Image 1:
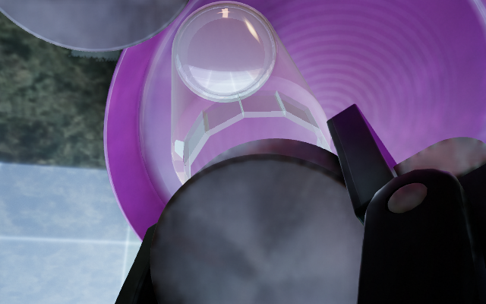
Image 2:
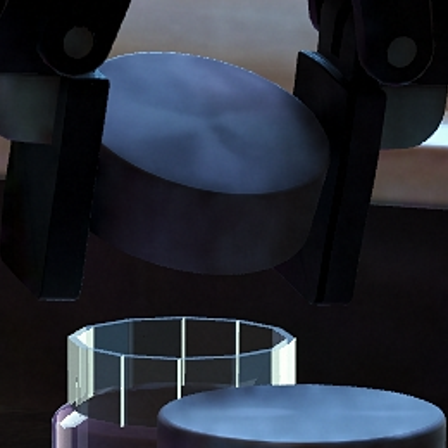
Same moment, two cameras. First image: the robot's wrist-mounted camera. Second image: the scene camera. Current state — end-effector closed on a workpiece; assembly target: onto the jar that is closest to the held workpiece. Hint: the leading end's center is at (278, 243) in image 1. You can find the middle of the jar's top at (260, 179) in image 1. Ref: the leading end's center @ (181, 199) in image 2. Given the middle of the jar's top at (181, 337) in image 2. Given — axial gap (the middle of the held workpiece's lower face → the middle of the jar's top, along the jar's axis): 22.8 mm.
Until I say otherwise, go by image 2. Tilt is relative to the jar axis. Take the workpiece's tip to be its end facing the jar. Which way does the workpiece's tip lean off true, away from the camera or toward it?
Away
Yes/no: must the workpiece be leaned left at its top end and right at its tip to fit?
yes
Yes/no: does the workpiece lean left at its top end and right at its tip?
no
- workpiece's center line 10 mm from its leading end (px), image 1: (271, 265)
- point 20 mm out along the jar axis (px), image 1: (275, 234)
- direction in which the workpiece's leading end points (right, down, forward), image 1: [0.20, -0.21, 0.96]
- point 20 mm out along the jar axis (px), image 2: (181, 216)
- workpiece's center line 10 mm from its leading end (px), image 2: (195, 147)
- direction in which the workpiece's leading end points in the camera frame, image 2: [-0.21, 0.81, 0.55]
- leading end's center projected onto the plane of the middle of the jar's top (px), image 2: (181, 337)
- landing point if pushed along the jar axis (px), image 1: (260, 179)
